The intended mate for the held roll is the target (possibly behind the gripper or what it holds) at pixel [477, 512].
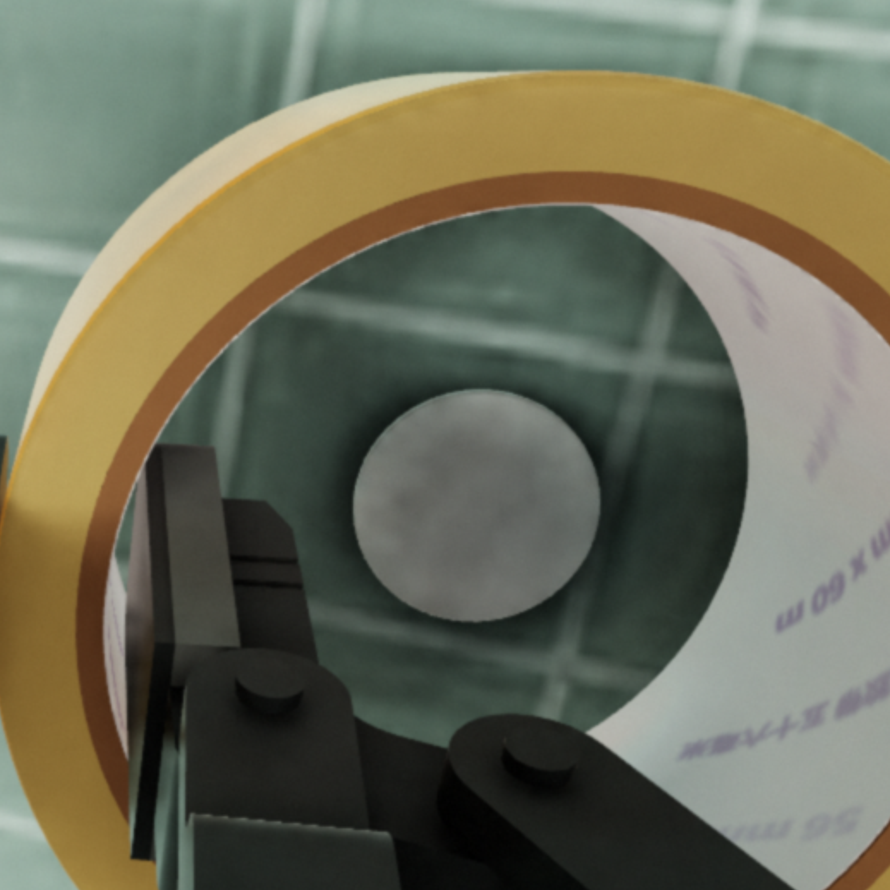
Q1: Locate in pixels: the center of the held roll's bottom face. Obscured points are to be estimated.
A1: [420, 491]
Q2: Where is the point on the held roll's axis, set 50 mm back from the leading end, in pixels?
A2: [515, 619]
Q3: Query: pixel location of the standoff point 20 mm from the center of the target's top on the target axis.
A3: [495, 554]
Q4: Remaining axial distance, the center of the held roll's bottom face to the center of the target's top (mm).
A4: Hard to tell from nearly end-on: roughly 0 to 21 mm. A look from the side would help.
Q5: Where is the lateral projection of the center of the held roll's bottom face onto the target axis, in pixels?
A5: [481, 521]
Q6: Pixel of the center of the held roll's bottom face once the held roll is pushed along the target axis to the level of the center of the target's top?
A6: [418, 482]
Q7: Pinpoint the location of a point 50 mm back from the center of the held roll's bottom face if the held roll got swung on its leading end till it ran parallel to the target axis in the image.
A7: [458, 613]
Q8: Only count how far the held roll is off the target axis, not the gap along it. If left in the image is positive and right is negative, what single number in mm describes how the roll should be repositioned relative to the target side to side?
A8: -7 mm
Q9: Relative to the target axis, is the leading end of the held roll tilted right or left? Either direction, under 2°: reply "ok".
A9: left
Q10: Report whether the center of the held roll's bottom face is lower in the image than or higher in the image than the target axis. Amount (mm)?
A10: higher, 3 mm
